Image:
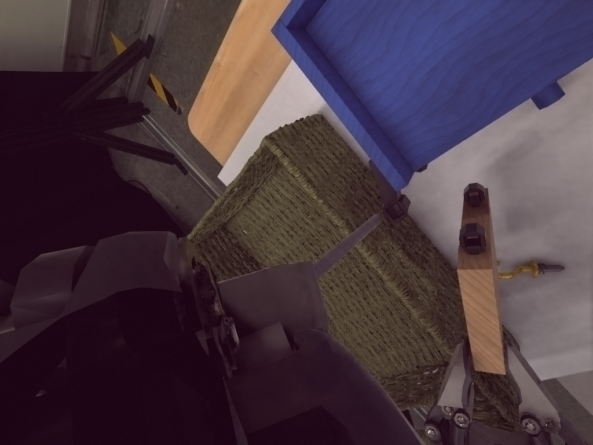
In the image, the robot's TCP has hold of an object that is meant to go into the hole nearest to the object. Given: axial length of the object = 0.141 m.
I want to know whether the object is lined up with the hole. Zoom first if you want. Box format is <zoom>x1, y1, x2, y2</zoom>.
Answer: <zoom>340, 180, 440, 280</zoom>
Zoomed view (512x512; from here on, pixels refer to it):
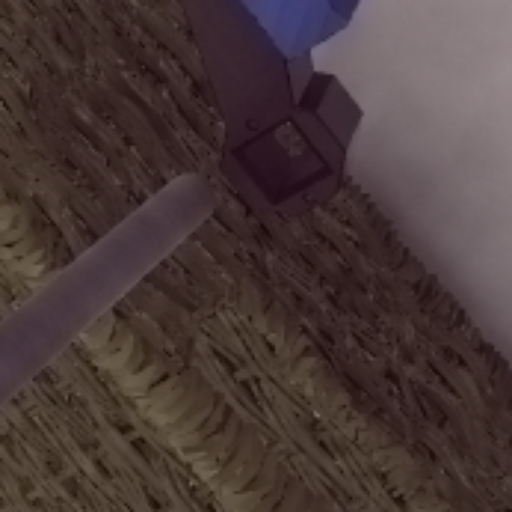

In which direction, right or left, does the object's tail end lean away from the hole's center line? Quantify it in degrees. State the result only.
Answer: left, 8°

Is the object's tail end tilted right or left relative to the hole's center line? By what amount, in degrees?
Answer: left, 8°

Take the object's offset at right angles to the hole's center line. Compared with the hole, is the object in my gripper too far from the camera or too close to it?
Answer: It's too far from the camera.

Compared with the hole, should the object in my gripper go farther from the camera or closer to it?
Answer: It should go closer to the camera.

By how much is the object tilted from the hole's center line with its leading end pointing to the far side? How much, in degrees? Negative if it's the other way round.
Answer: 5

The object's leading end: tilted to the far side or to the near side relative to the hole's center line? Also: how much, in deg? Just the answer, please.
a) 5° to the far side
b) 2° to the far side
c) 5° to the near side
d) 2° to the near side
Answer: a

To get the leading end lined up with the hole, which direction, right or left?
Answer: right

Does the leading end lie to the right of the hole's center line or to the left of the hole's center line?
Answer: left

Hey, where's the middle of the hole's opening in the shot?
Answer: (282, 161)

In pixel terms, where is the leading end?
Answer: (202, 188)

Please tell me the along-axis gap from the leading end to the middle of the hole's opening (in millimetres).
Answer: 3.2 mm

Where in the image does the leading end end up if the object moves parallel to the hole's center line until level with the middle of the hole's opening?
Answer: (208, 176)

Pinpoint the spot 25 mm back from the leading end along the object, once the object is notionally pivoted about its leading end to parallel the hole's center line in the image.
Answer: (145, 287)
